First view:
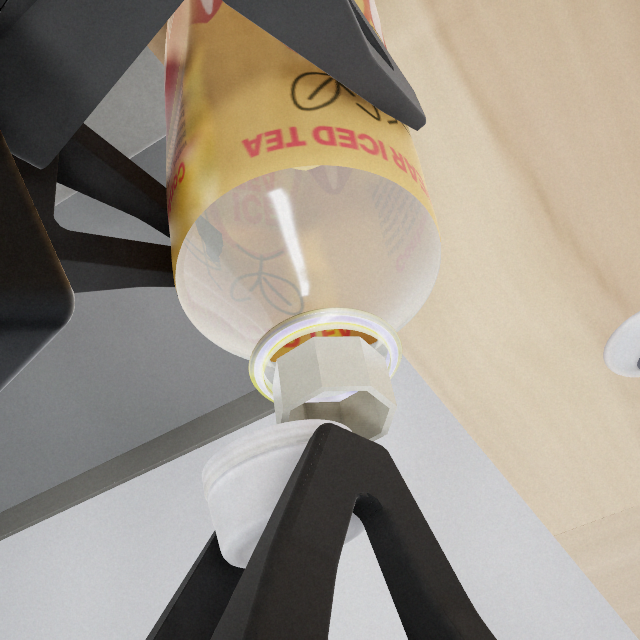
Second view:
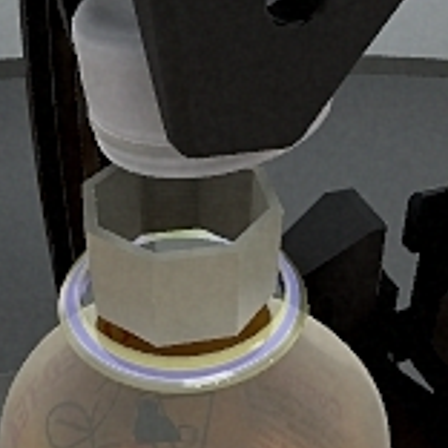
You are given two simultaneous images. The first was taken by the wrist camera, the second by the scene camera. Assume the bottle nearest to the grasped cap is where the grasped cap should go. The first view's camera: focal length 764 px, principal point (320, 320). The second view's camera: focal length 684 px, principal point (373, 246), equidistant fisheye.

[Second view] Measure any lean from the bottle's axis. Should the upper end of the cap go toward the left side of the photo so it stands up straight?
No
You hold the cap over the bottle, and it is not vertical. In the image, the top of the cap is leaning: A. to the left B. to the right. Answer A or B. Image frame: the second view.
A
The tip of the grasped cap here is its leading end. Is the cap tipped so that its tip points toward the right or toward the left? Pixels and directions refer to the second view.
Its tip points toward the right.
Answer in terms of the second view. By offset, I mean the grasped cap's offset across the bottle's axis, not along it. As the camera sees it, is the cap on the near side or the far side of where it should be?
the far side
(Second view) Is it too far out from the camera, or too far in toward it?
Too far out from the camera, 11.5 mm.
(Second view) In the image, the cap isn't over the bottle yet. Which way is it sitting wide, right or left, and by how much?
Right, 3.8 mm
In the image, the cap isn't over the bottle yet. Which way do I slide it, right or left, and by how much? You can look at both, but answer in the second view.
Left, 3.8 mm
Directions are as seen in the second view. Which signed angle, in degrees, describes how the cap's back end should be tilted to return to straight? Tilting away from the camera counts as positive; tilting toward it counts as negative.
+3°
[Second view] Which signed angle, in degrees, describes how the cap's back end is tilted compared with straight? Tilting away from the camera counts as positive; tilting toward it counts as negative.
-3°
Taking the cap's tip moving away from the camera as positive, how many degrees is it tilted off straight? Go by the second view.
3°
